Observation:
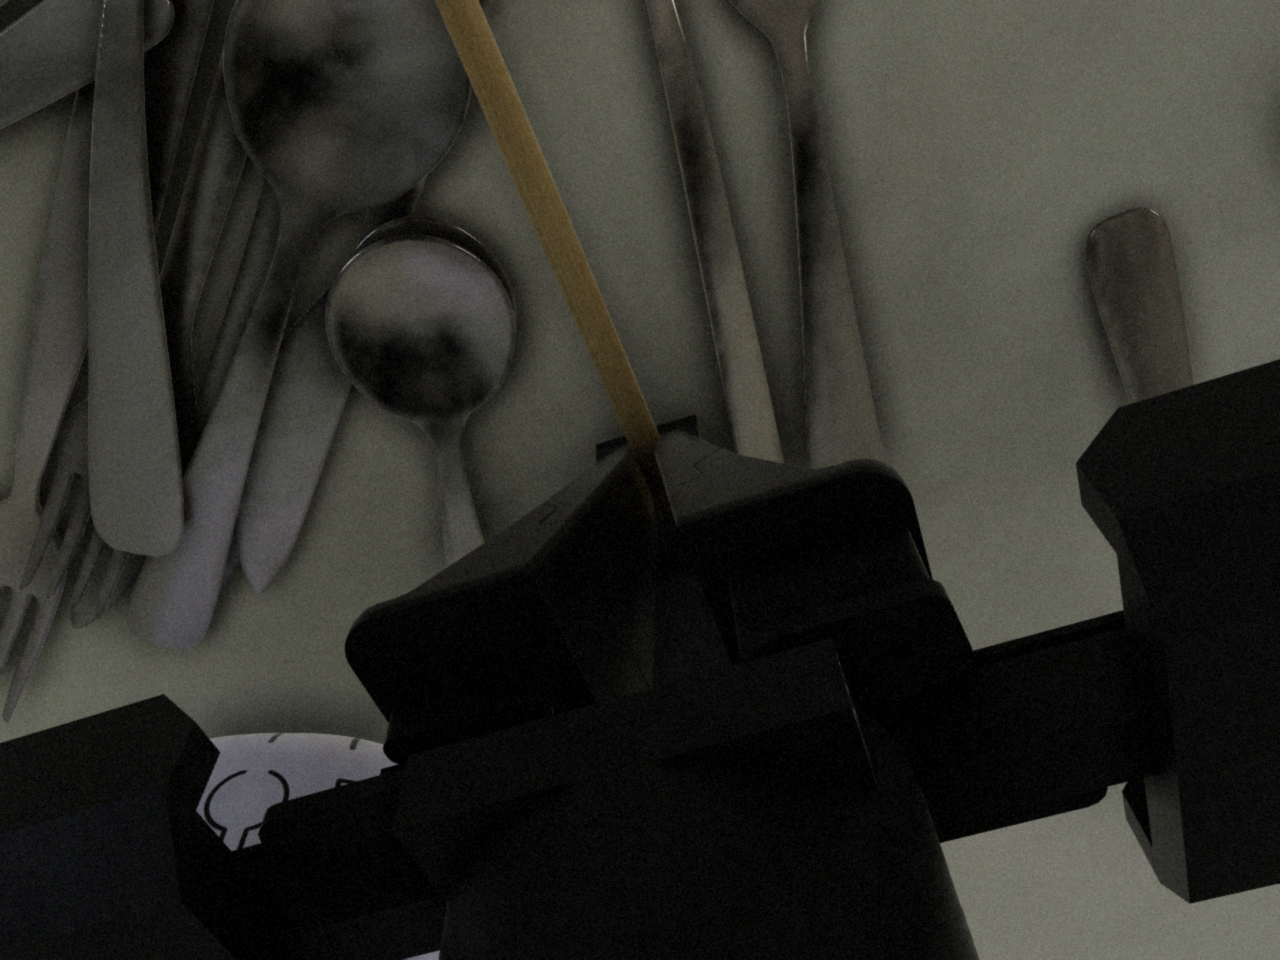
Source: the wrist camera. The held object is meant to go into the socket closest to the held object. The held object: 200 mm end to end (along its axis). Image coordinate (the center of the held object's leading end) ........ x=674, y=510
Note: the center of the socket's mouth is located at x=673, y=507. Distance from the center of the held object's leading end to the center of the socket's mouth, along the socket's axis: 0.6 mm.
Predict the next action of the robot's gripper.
Tilt the held object's back end 6 degrees away from the viewer, pivoting on its leading end. Move the held object 1.7 mm away from the viewer. Then push it straight in.

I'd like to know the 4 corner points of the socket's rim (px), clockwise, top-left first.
x=654, y=502, x=690, y=492, x=693, y=513, x=655, y=524

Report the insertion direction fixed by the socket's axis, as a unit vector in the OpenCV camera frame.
[0.31, 0.80, 0.51]

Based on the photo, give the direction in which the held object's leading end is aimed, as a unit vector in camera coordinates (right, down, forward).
[0.32, 0.73, 0.60]

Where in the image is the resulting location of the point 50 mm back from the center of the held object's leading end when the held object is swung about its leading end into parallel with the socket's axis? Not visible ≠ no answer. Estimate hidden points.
x=591, y=291

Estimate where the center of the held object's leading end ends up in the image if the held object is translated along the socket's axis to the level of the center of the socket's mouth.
x=675, y=512

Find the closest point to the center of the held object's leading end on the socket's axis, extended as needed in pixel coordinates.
x=672, y=505

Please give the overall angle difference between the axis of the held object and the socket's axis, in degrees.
6 degrees
